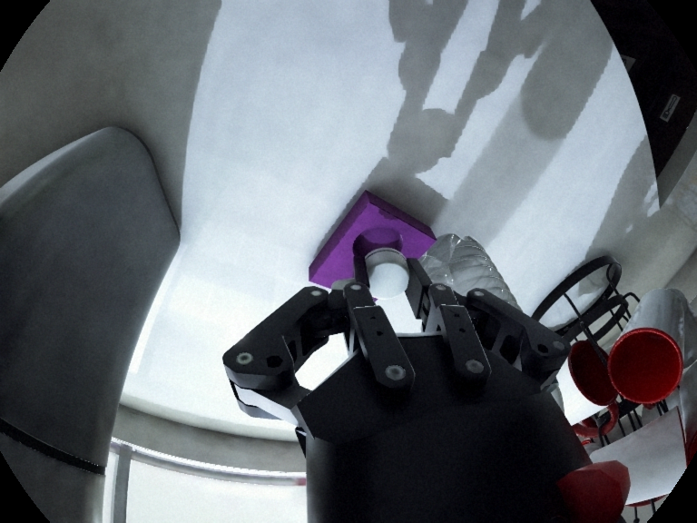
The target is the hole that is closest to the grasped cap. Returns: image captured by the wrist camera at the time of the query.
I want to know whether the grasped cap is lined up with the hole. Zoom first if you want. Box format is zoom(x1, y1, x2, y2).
zoom(320, 210, 420, 310)
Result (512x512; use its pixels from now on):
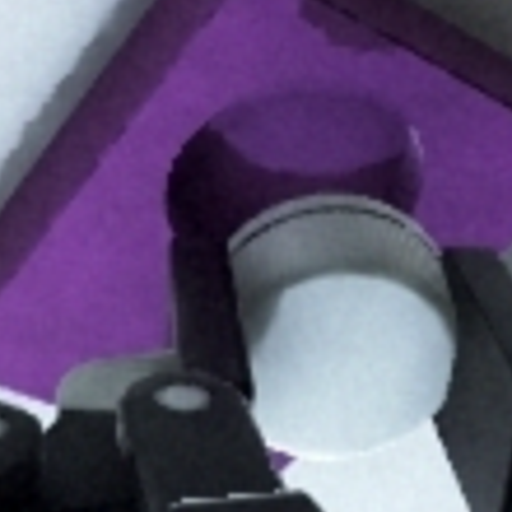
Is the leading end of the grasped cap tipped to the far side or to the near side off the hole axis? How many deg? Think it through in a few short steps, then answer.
If it were straight, the grasped cap would be seen about 46° from end-on
It's seen about 35° from end-on
Its rear end leans 46 - 35 = 11° to the near side, so its leading end points to the far side
Final answer: Far side, 11 deg
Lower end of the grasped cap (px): [326, 298]
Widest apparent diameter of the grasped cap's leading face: 240 px
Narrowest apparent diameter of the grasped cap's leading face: 197 px
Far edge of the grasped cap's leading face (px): [350, 389]
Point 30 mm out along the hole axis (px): [340, 347]
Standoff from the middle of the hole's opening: 21.8 mm
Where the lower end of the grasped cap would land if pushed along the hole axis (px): [295, 188]
